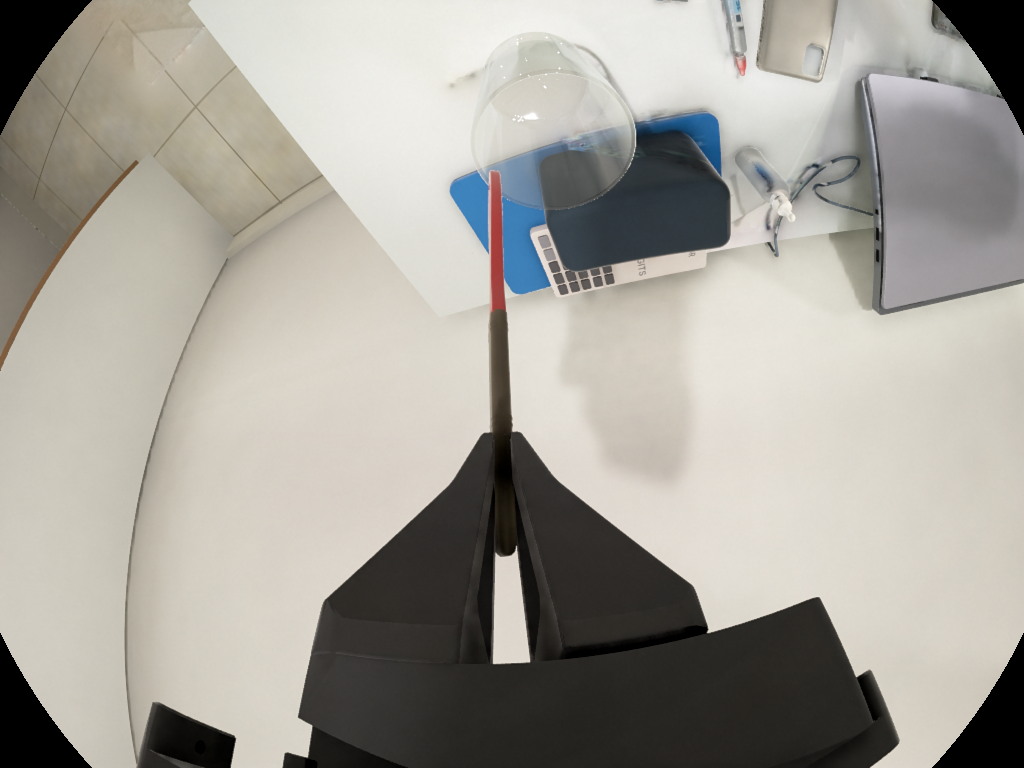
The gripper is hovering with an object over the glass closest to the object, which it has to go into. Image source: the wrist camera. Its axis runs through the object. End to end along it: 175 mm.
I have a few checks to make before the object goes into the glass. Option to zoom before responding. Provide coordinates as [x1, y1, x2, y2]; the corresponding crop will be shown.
[360, 0, 750, 390]
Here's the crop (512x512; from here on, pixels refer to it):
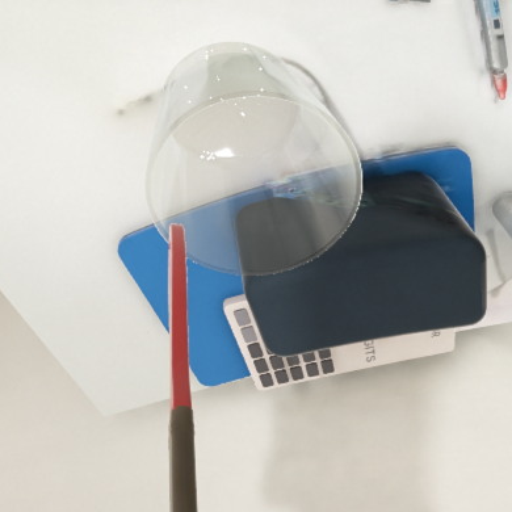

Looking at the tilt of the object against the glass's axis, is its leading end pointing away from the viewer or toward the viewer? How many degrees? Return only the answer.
Toward, 2°

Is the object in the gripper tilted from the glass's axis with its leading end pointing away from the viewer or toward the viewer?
Toward

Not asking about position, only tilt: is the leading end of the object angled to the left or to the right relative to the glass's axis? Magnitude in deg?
Left, 1°

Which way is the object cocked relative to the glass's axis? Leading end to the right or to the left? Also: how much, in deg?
Left, 1°

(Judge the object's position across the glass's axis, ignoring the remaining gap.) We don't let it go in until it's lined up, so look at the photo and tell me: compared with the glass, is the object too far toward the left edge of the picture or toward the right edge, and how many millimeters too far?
Toward the left edge, 31.7 mm

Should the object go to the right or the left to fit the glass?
It should go to the right.

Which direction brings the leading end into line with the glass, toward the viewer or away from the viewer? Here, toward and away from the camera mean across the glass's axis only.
Toward

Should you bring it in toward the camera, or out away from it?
In toward the camera
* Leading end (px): x=176, y=226
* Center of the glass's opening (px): x=255, y=191
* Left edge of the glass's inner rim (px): x=151, y=202
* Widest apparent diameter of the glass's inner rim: 206 px
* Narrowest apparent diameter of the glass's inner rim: 175 px
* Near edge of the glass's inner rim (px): x=249, y=96
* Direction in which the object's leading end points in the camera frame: [-0.04, -0.89, 0.45]
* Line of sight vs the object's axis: 32°
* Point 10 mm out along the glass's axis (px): x=258, y=203
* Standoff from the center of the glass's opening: 1.1 mm
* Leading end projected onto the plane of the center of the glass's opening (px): x=176, y=225
